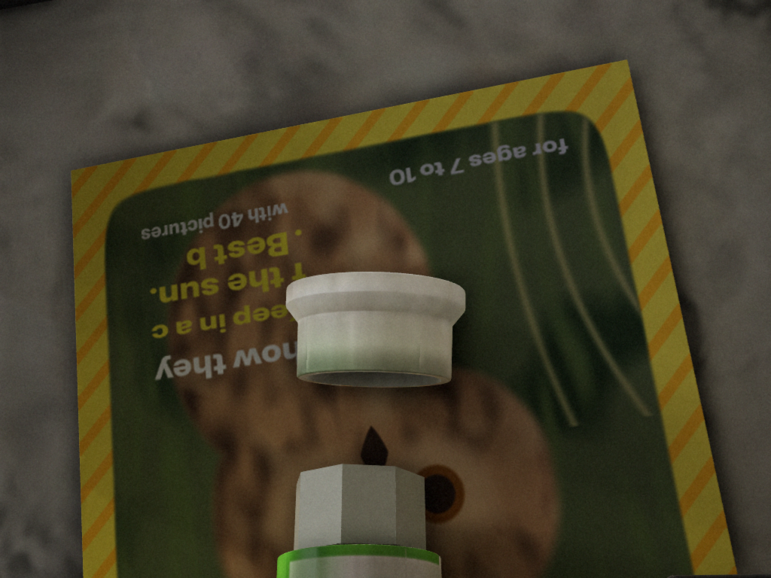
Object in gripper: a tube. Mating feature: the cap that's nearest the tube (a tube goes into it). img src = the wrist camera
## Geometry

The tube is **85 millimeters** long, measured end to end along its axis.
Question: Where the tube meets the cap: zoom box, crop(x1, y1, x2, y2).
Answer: crop(220, 318, 480, 578)
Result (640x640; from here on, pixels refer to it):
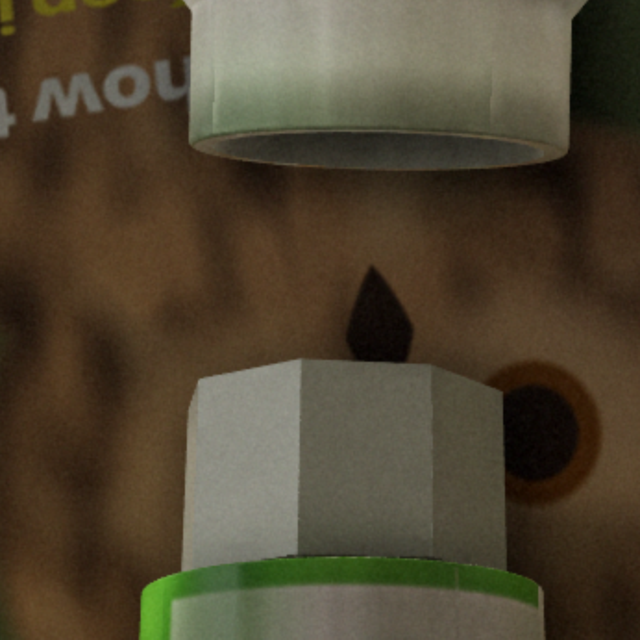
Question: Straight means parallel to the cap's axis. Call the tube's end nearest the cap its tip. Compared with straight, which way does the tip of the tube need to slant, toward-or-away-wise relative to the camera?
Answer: Toward the camera
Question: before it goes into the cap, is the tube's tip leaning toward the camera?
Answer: no
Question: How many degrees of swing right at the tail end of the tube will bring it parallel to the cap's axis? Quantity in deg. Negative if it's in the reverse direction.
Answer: -1
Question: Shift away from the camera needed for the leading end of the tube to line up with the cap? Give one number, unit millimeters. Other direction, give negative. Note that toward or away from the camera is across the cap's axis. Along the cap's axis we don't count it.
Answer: 0.1
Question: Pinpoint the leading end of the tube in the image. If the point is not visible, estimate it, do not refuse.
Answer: (343, 400)
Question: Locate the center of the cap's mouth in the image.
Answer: (378, 151)
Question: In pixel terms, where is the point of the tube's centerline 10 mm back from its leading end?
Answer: (342, 537)
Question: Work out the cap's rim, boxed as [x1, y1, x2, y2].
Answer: [213, 131, 542, 168]
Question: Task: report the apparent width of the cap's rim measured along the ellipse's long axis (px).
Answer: 329 px
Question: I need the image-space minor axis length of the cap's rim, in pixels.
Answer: 35 px
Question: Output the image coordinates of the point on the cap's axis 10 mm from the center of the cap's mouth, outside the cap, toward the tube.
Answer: (375, 284)
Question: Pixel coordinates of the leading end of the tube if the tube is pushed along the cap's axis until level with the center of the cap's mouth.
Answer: (349, 150)
